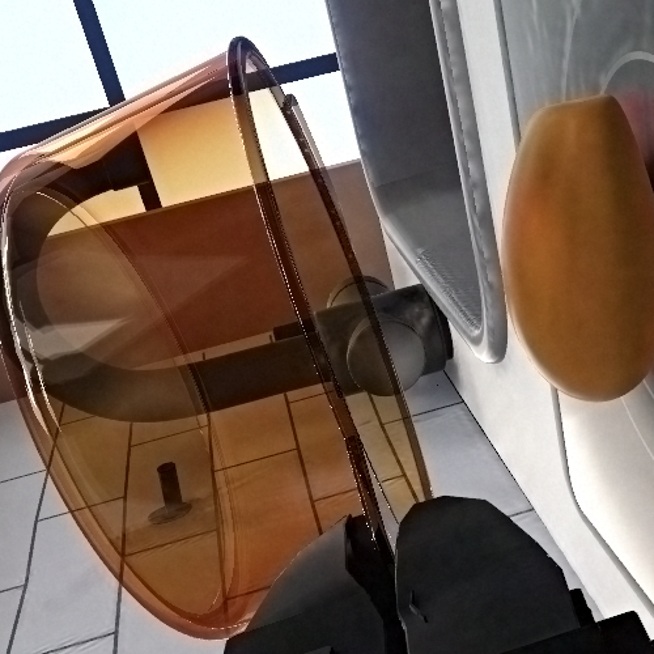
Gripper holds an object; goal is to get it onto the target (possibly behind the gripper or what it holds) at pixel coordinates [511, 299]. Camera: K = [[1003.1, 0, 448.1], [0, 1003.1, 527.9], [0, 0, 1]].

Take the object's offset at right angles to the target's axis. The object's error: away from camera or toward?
Toward the camera.

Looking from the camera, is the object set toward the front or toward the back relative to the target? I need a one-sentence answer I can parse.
It is set toward the front.

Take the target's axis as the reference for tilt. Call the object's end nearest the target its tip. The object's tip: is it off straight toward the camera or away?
Toward, by 10°.

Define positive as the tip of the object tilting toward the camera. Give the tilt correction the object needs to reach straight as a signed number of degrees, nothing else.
-10

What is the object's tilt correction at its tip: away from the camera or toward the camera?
The tip needs 10° away from the camera.

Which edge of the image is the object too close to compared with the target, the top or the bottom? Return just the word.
top

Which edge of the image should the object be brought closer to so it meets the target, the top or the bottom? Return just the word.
bottom

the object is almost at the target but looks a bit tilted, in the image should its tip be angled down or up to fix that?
its tip should be angled down.

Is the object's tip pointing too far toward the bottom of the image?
No

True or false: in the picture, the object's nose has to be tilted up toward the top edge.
False
